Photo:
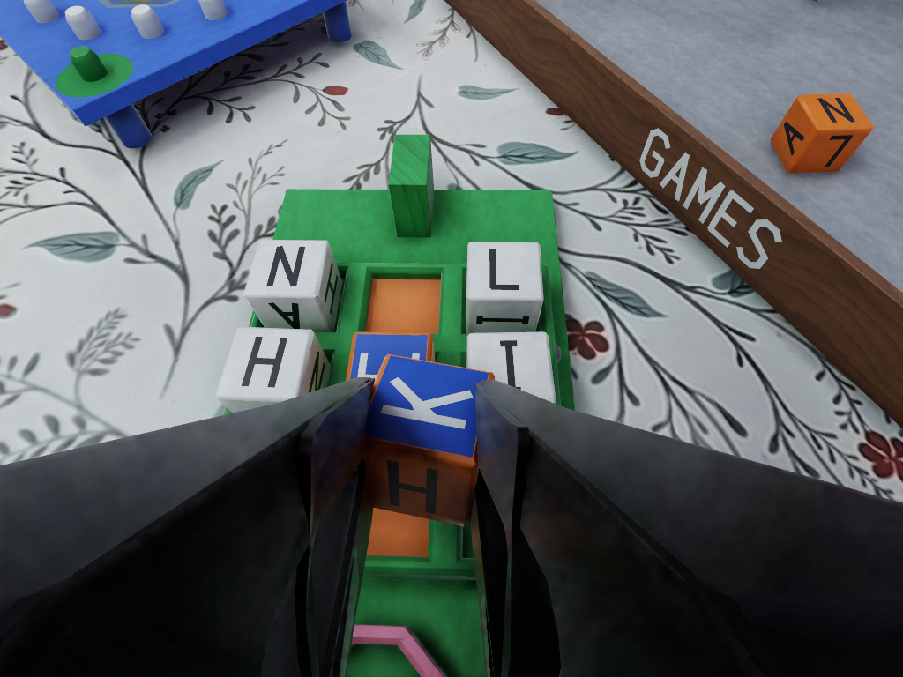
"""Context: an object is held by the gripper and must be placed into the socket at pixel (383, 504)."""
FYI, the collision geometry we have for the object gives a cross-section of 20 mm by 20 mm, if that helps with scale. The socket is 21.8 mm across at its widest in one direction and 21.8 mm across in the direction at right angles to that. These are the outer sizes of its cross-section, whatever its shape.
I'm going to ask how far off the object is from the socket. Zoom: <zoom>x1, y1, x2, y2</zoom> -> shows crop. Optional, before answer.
<zoom>220, 297, 600, 677</zoom>
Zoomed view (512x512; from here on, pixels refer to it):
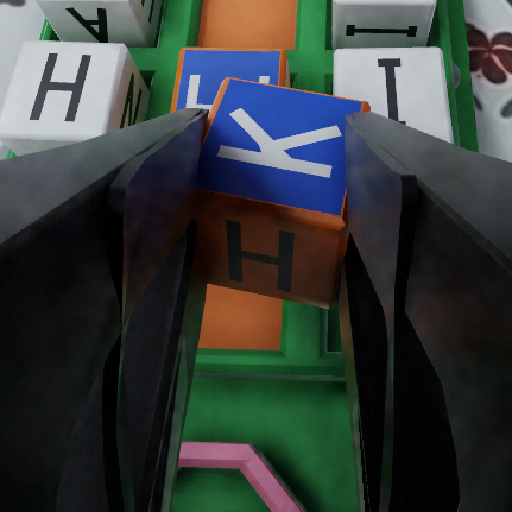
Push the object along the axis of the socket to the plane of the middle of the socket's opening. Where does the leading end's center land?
[287, 275]
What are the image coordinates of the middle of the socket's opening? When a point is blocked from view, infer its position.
[220, 279]
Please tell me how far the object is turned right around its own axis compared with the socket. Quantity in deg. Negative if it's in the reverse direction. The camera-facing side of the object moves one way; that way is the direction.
-10
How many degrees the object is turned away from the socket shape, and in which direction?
10° clockwise
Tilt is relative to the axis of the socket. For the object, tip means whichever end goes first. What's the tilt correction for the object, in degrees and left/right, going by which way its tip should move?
4° right
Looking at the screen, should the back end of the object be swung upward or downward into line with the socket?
downward
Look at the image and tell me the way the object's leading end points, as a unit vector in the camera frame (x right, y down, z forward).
[-0.05, 0.73, 0.68]
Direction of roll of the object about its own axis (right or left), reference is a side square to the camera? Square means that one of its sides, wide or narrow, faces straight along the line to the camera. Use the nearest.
left
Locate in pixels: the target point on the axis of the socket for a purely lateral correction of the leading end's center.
[194, 238]
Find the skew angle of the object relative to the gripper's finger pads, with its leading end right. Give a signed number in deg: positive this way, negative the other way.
0
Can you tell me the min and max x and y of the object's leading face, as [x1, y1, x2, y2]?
[186, 164, 357, 314]
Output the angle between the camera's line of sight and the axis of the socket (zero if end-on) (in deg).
15 deg
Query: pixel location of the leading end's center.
[277, 232]
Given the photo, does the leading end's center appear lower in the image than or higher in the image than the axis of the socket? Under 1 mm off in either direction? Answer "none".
none
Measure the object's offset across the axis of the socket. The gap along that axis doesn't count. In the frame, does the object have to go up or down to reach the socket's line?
It has to go down in the frame.
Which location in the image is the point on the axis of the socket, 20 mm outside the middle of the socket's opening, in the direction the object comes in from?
[202, 250]
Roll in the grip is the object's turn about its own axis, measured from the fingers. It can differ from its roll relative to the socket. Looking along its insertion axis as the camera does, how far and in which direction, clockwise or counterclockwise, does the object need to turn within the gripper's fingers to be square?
It needs to turn 12° counterclockwise in the fingers.
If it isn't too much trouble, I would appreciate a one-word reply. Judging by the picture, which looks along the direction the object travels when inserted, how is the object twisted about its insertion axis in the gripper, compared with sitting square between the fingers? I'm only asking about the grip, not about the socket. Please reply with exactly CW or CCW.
CW
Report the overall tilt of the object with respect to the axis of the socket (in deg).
17 deg
